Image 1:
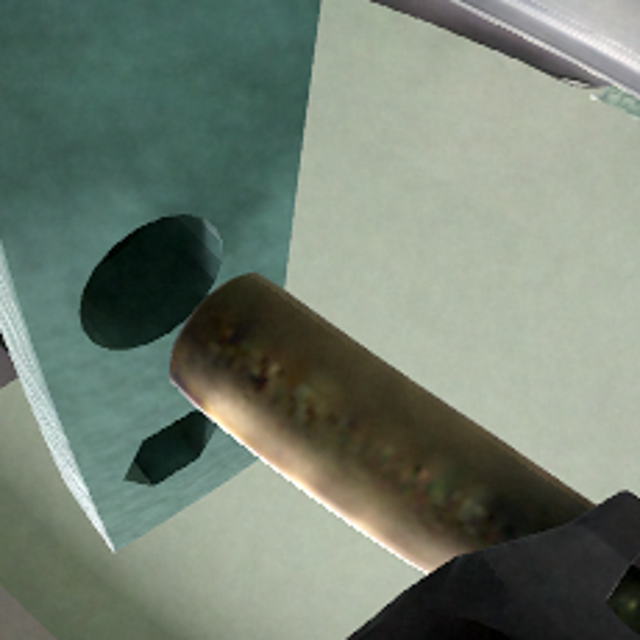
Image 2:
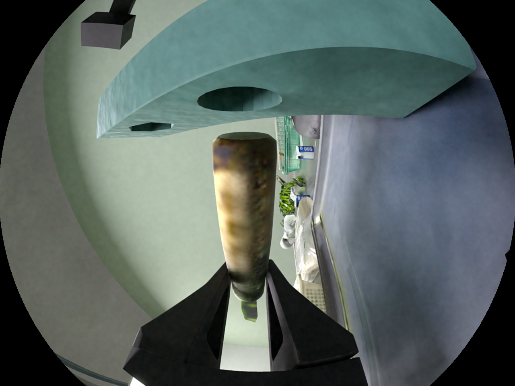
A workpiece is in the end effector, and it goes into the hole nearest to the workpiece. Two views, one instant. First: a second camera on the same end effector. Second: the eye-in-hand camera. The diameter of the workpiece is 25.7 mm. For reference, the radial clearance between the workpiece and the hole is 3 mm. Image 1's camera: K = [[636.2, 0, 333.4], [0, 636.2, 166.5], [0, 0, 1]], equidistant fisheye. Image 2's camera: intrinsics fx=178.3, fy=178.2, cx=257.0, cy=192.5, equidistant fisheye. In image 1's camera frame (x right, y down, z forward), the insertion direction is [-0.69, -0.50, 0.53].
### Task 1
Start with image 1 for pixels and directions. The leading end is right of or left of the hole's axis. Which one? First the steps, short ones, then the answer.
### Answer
Leading end at (208,322), hole at (154,286)
Gap along the axis ≈ 12.9 mm
Pushed straight in, it lands at (168,278)
Its miss has a component of 15.2 px right
Scale that way ≈ 5.27 px/mm
Offset = 15.2 / 5.27 = 2.9 mm
Answer: Right

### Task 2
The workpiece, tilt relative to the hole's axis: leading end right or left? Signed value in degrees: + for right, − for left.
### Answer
-8

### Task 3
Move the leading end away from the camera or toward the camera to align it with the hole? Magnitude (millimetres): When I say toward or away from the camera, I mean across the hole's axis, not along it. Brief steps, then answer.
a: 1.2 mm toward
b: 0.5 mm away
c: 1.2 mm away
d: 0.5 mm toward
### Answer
Image 1: leading end at (208,322), hole at (154,286)
Image 2: leading end at (244,135), hole at (239,101)
Let g be the gap along the axis, d the offset away from image 1's camera, and s the offset to the right in image 1
s ≈ 2.9 mm
In image 1 it looks 11.1 mm out along the axis: 0.8 g + 0.6 d - 0.01 s = 11.1
In image 2 it looks 1.8 mm across the axis (right is positive): -0.54 d + 0.84 s = 1.8
Solving: g = 13.0 mm, d = 1.2 mm
Answer: a

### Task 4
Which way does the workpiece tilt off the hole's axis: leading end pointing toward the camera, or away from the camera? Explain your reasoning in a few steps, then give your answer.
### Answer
If it were straight, the workpiece would be seen about 59° from end-on
It's seen about 72° from end-on
Its rear end leans 72 - 59 = 13° away from the camera, so its leading end points toward the camera
Answer: Toward

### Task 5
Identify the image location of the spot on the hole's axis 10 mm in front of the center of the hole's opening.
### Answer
(184,320)

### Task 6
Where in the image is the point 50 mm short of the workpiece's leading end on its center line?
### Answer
(443,493)

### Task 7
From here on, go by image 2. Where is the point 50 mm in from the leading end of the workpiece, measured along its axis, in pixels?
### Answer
(246,236)

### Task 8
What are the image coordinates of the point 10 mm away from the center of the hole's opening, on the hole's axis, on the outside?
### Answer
(239,126)

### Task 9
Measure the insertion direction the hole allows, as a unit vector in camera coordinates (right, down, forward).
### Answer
[-0.02, -0.98, -0.21]

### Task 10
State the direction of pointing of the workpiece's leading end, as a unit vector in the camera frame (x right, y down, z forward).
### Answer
[0.01, -0.89, -0.46]

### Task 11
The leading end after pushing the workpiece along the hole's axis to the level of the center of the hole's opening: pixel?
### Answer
(244,103)

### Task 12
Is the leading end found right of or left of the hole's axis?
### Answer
Right

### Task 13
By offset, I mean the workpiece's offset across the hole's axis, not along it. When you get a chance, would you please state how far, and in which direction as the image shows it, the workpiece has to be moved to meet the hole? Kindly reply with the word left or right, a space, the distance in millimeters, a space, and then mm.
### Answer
left 1.7 mm
